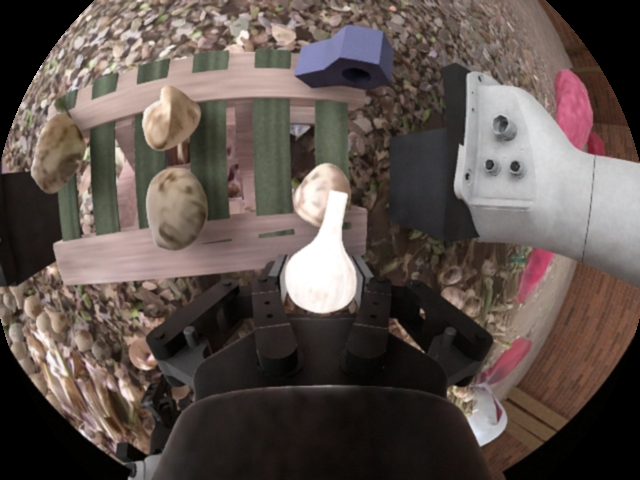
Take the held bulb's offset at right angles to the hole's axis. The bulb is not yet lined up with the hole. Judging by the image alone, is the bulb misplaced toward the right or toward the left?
Toward the right
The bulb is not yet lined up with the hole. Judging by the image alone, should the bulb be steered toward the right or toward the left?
Toward the left
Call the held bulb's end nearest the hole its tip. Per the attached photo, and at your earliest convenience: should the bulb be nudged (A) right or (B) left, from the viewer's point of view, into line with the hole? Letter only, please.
B
